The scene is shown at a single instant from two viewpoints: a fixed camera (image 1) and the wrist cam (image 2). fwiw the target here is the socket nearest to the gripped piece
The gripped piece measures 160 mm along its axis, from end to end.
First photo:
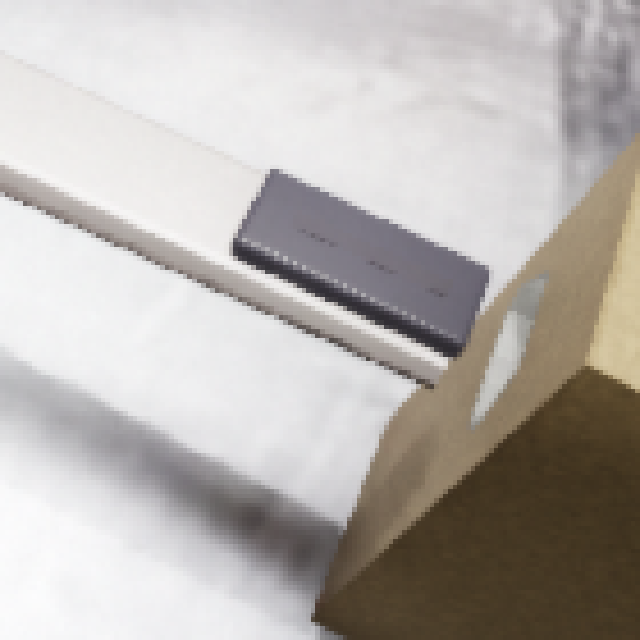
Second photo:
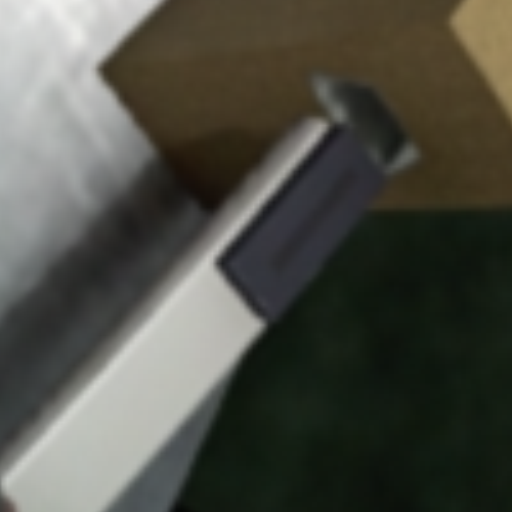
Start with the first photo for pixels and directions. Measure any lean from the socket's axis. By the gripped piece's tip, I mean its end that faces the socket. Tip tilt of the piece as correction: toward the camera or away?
As correction, the tip should be tilted 3° away from the camera.
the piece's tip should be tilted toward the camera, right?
no
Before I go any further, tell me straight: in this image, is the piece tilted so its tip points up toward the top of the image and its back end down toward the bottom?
Yes
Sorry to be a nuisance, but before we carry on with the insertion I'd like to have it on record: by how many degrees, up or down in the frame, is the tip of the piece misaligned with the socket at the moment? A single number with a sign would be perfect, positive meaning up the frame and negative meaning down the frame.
+3°
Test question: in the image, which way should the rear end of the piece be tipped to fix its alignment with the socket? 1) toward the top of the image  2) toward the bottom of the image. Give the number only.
1
